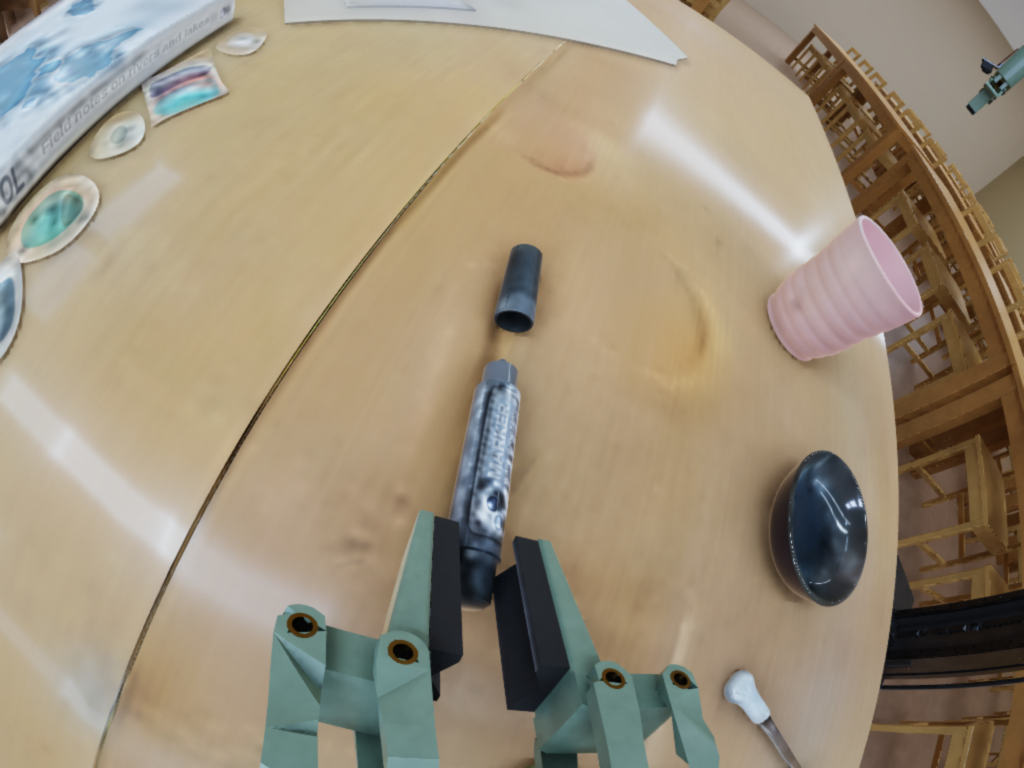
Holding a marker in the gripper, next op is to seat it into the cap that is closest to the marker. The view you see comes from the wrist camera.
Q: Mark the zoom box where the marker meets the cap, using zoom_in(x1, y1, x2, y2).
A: zoom_in(380, 260, 640, 520)
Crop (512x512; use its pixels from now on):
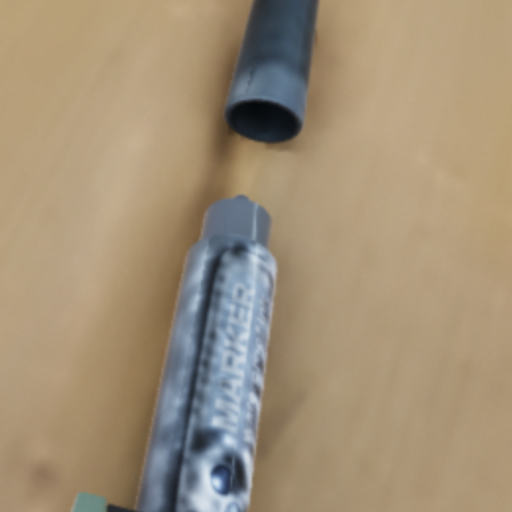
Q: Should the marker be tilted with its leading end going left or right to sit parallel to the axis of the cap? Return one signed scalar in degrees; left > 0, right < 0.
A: -1
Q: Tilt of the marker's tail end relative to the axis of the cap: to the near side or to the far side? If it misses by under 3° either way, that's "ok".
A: Near side
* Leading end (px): [242, 197]
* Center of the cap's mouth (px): [263, 121]
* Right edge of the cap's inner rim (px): [297, 128]
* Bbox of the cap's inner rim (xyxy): [229, 101, 297, 140]
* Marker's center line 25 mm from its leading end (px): [227, 285]
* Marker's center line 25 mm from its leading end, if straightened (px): [222, 300]
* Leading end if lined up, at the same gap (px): [248, 202]
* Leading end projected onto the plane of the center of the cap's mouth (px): [257, 116]
